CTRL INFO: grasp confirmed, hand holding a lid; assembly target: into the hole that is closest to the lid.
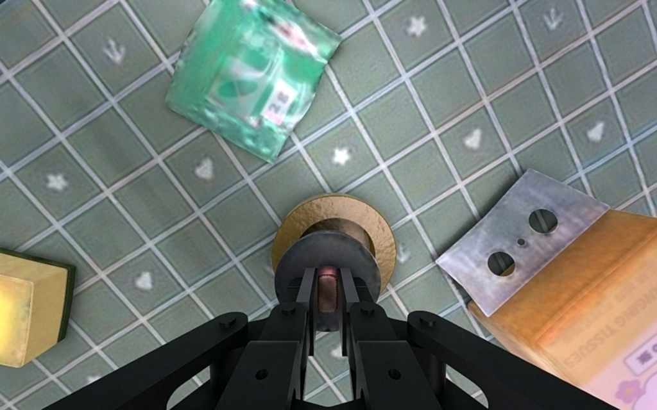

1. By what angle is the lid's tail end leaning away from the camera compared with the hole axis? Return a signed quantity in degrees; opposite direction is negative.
0
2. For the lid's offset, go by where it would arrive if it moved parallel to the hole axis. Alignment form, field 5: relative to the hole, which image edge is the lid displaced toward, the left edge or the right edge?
Left edge
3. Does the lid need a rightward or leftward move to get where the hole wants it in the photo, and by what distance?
Rightward, 6.7 mm
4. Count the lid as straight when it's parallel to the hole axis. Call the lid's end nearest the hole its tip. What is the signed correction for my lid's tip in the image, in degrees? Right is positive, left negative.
-4°
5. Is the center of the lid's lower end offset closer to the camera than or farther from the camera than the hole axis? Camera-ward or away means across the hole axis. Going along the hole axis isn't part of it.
Closer
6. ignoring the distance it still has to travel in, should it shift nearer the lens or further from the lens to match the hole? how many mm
further from the lens, 2.3 mm
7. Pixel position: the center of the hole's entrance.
(335, 257)
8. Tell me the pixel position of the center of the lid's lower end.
(327, 270)
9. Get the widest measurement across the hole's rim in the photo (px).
82 px
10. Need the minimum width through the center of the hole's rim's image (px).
77 px
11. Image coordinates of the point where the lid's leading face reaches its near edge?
(320, 230)
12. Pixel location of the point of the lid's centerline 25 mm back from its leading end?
(327, 292)
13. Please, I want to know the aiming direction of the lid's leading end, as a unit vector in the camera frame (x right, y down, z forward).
[0.00, -0.16, 0.99]
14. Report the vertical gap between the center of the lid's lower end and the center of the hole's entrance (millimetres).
23.8 mm
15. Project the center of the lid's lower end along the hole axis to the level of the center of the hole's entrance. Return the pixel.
(326, 256)
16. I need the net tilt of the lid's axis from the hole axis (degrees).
4°
